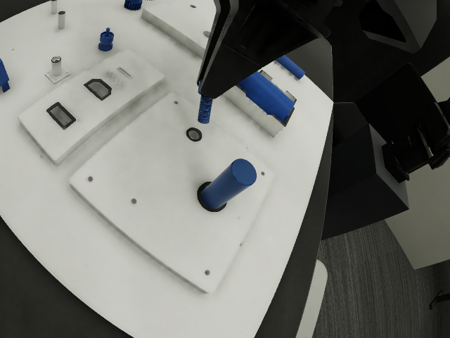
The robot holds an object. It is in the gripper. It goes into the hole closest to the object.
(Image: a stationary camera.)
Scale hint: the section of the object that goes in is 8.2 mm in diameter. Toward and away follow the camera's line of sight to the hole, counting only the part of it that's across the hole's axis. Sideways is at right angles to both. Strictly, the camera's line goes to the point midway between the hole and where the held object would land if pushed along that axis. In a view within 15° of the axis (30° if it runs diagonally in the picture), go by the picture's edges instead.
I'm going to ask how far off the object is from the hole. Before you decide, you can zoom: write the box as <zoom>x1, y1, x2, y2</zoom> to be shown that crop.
<zoom>140, 70, 240, 170</zoom>
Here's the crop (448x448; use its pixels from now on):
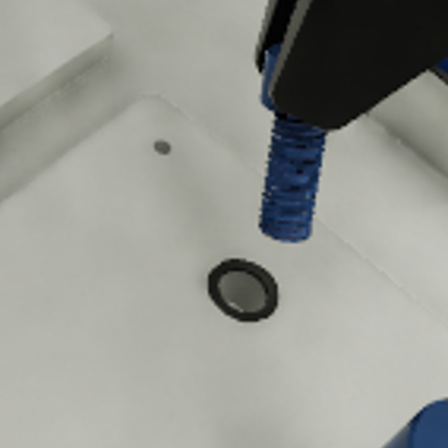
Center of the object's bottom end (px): (284,231)
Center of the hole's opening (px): (244,290)
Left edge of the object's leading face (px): (258,225)
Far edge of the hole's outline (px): (254,273)
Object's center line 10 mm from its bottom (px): (293,172)
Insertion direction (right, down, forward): [-0.44, 0.43, 0.79]
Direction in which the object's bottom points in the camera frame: [-0.18, 0.79, 0.59]
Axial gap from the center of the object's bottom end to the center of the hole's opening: 0.0177 m
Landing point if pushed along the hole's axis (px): (245,293)
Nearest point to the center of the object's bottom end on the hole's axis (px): (283,228)
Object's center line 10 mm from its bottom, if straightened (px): (309,192)
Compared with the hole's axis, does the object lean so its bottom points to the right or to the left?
Right
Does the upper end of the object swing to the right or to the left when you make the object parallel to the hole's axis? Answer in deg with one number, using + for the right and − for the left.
21.6
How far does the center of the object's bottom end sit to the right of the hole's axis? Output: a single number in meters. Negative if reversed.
0.0005
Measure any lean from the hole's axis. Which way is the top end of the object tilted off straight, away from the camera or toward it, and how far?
Away from the camera, 19.0 degrees
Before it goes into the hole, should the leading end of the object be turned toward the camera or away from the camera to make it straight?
away
